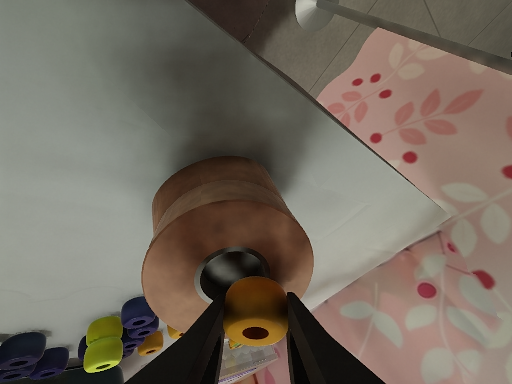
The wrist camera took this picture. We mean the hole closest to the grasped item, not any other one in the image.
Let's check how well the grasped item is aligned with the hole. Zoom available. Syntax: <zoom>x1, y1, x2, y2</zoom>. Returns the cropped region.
<zoom>140, 184, 340, 384</zoom>
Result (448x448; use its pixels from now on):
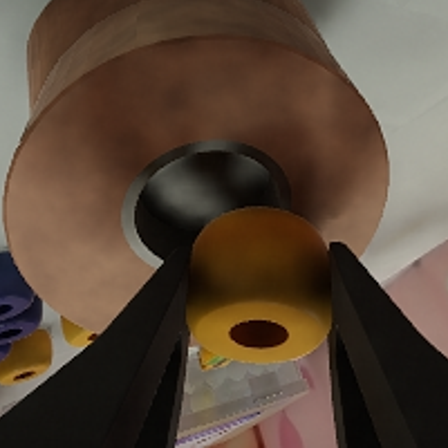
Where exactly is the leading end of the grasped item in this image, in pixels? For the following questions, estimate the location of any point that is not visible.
(260, 240)
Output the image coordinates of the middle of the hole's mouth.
(209, 212)
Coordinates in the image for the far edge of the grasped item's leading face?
(268, 274)
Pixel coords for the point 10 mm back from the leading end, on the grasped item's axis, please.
(259, 288)
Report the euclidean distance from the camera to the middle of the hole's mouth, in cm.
11.5 cm
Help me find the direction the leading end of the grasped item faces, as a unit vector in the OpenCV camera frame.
[0.02, -0.57, 0.82]
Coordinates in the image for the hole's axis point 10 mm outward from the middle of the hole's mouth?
(214, 249)
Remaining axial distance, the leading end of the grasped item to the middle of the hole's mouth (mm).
3.4 mm
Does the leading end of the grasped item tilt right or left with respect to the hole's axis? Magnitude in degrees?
13 degrees right
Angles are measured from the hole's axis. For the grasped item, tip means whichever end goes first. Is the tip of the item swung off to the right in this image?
Yes.
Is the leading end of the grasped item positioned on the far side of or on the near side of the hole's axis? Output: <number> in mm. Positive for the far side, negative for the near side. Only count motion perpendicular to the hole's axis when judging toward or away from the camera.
7.4
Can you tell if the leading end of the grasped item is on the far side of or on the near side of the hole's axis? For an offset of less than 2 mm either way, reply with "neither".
far side
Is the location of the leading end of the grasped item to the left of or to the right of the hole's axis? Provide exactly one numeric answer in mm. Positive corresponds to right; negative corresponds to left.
9.4
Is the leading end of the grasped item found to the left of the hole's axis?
no
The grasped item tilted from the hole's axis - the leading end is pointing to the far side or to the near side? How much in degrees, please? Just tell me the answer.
12 degrees to the near side
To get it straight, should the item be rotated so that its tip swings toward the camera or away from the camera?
Away from the camera
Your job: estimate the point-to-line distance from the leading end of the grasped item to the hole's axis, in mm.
11.9
